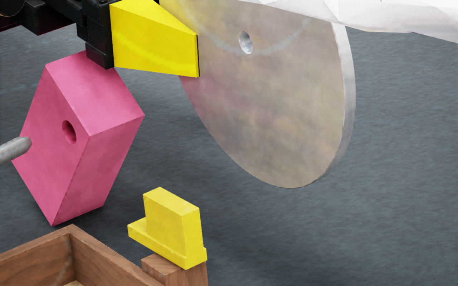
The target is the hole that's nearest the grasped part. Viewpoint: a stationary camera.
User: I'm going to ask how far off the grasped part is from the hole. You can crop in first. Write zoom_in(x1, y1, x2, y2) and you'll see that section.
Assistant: zoom_in(0, 60, 140, 200)
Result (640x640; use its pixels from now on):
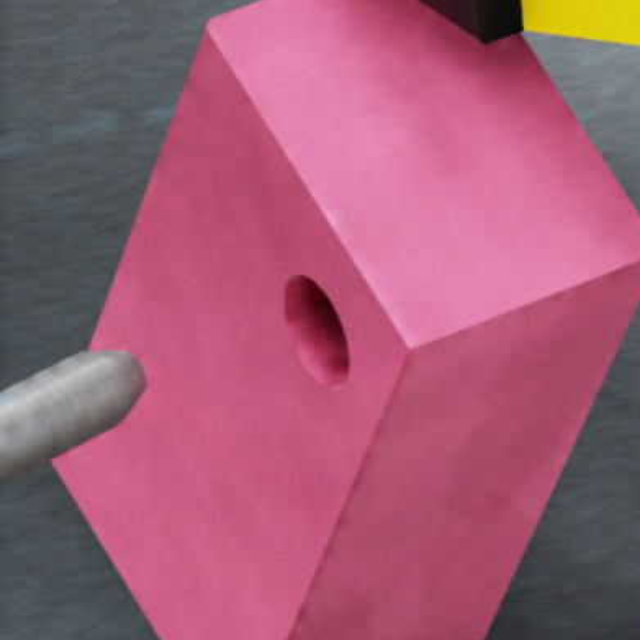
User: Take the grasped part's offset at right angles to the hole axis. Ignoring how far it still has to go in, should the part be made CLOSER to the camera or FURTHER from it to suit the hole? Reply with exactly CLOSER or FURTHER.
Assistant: FURTHER
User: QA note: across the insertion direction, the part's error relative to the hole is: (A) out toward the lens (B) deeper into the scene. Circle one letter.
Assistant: A
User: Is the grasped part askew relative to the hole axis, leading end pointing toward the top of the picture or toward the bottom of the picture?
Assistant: Up
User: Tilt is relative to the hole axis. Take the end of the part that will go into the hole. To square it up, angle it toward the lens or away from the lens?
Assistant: Toward the lens
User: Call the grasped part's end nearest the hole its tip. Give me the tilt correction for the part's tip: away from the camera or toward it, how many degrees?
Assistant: Toward the camera, 12°
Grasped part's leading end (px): (131, 372)
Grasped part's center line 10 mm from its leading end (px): (45, 416)
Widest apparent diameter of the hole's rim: 122 px
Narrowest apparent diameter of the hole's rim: 52 px
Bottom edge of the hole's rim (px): (338, 389)
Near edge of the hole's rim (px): (341, 322)
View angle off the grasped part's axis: 54 degrees
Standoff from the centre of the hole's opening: 17.8 mm
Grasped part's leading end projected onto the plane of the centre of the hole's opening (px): (310, 303)
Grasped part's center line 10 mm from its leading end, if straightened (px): (29, 411)
